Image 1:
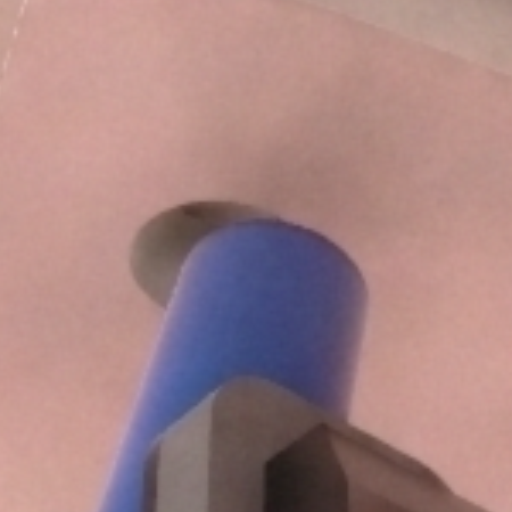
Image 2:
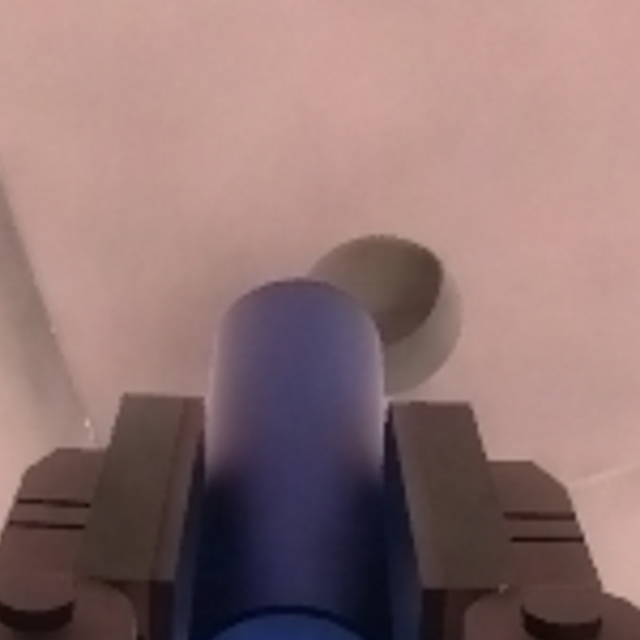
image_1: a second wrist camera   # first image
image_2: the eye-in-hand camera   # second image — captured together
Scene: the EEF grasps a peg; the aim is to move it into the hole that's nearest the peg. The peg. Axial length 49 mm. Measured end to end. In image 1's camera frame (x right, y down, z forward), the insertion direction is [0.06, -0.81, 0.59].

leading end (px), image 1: [274, 294]
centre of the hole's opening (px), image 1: [222, 267]
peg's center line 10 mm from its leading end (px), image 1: [253, 373]
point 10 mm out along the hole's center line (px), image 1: [212, 353]
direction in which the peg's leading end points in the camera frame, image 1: [0.16, -0.68, 0.72]
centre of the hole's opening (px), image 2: [377, 317]
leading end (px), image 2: [297, 349]
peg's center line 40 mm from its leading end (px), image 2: [290, 613]
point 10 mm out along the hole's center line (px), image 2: [389, 351]
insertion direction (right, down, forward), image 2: [-0.06, -0.28, 0.96]
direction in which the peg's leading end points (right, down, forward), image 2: [0.03, -0.46, 0.89]
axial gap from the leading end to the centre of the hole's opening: 8.8 mm
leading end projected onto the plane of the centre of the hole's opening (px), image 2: [290, 319]
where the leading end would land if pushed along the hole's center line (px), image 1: [281, 218]
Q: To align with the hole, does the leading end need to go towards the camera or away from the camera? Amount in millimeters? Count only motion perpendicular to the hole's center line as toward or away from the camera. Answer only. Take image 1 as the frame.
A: away, 7.3 mm
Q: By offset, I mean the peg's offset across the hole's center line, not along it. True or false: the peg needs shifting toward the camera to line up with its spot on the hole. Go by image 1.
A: False
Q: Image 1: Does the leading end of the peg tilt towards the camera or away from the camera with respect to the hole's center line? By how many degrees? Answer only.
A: away, 10 degrees
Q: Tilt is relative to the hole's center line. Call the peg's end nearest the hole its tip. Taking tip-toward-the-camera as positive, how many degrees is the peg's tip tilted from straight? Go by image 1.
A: -10 degrees
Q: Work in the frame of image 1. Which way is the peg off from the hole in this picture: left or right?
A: right
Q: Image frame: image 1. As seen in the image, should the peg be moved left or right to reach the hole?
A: Left
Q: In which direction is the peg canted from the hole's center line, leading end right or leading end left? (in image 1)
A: right
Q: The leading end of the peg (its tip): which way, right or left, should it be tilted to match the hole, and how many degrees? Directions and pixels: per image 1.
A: Left, 6°
